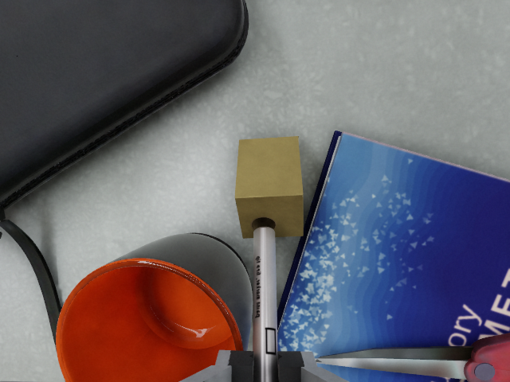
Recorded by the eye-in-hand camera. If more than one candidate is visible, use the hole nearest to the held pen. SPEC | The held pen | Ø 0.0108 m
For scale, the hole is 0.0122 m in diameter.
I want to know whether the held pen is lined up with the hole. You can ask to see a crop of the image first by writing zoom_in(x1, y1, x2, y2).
zoom_in(200, 200, 300, 300)
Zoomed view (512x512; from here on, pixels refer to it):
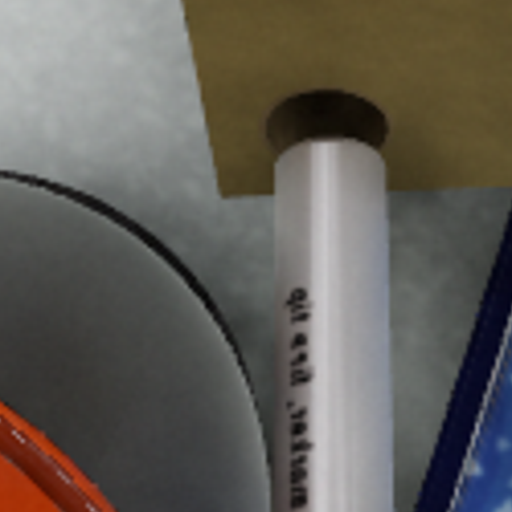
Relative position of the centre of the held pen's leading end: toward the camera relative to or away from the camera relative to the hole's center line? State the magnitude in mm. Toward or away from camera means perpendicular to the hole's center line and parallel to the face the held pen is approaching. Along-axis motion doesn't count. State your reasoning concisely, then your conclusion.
Leading end at [330, 158], hole at [326, 129]
Gap along the axis ≈ 3.4 mm
Pushed straight in, it lands at [330, 130]
Its miss has a component of 1.7 px away from the camera
Scale that way ≈ 6.25 px/mm
Offset = 1.7 / 6.25 = 0.3 mm
=> Away, 0.3 mm
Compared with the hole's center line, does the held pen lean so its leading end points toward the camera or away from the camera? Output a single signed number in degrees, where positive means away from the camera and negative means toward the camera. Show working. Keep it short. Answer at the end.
If it were straight, the held pen would be seen about 52° from end-on
It's seen about 63° from end-on
Its tail end leans 63 - 52 = 11° away from the camera, so its leading end points toward the camera
=> -11
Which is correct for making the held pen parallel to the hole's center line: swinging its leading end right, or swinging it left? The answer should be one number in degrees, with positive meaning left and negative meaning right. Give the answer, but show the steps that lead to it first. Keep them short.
Leading end at [330, 158]
30 mm back along its center line: [332, 453]
If it were straight, that would be at [329, 427]
The difference has a component of 4.0 px right
At about 11.27 px/mm, that's 4.0 / 11.27 = 0.4 mm
Its tail end leans asin(0.4 / 30) = 1° that way, so its leading end points left
=> -1
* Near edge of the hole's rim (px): [326, 90]
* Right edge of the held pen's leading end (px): [385, 158]
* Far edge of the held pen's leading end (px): [330, 182]
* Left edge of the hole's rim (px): [265, 128]
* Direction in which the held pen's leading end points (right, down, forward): [0.01, -0.83, 0.55]
